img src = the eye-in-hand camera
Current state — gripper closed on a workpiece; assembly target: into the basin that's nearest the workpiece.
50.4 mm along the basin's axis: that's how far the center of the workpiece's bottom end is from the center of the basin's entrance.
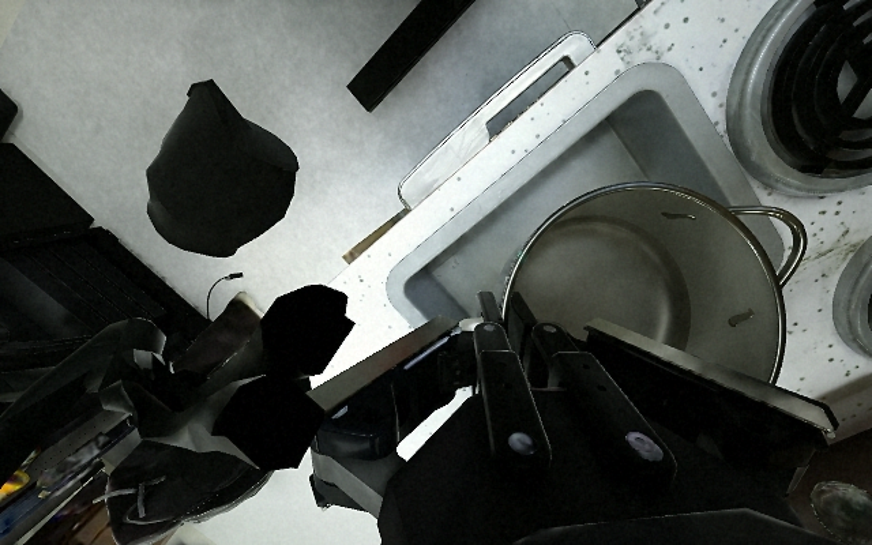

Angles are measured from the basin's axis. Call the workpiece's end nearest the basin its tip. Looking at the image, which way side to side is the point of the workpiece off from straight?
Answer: Left

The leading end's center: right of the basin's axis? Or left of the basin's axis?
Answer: Left

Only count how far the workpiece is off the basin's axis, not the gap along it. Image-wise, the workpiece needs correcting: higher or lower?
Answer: Higher

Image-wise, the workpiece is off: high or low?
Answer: Low

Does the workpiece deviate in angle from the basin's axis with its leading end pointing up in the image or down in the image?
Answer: Down

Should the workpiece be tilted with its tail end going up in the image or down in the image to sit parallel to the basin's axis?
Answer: Down
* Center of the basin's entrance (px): (570, 277)
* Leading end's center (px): (580, 311)
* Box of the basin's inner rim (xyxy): [395, 77, 770, 413]
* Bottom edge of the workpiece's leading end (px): (581, 394)
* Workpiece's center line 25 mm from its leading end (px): (601, 317)
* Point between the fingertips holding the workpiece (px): (497, 307)
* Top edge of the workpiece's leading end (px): (580, 229)
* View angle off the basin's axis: 26.0 degrees
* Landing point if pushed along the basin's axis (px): (559, 283)
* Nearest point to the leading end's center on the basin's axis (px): (594, 304)
